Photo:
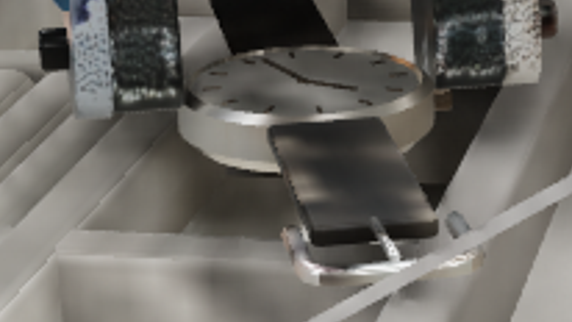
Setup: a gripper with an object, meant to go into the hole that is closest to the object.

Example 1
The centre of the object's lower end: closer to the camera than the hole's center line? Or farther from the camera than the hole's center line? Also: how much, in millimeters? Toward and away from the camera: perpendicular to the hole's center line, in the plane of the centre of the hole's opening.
3.6 mm closer

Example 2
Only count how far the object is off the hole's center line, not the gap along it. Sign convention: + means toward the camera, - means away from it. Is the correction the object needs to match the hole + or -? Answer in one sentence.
The correction is -.

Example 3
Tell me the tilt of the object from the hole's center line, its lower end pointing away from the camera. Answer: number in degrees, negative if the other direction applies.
0.1
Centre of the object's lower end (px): [306, 135]
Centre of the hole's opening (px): [307, 147]
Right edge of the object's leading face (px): [430, 131]
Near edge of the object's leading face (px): [308, 176]
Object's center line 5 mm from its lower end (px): [305, 100]
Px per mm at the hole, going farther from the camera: 2.3
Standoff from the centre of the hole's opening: 2.9 mm
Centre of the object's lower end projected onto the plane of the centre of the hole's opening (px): [307, 155]
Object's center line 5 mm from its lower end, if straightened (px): [305, 100]
